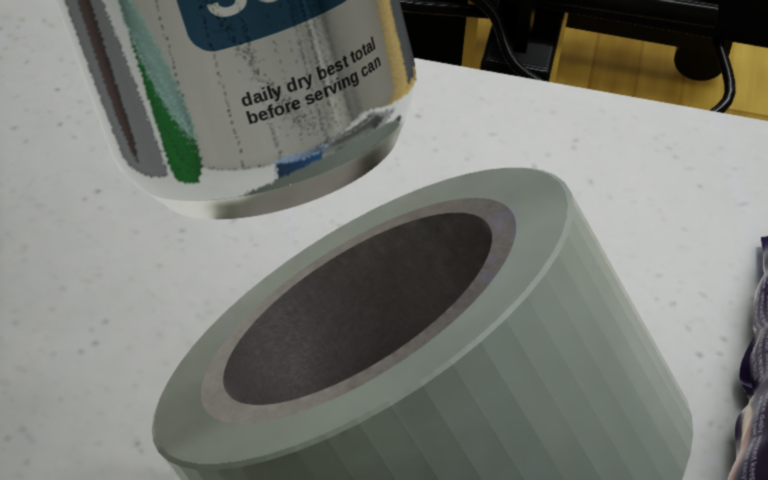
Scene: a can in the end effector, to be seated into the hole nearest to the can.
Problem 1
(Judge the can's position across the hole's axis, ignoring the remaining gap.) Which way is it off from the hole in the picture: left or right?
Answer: Right

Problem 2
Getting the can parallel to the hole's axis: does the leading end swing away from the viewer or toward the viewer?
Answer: toward

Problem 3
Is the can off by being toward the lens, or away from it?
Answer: Toward the lens, 2.6 mm.

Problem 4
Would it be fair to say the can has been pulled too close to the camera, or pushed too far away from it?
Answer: pulled

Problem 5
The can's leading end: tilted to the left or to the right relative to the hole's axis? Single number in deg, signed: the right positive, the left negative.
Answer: -14
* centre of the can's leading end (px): [279, 159]
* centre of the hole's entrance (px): [355, 303]
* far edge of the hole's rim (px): [328, 260]
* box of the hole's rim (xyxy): [223, 212, 492, 404]
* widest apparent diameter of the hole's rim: 310 px
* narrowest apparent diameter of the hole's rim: 112 px
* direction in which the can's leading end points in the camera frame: [0.24, 0.86, 0.45]
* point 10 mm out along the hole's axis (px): [328, 262]
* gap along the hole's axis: 32.9 mm
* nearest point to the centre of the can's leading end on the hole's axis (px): [266, 164]
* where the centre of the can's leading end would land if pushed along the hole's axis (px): [368, 300]
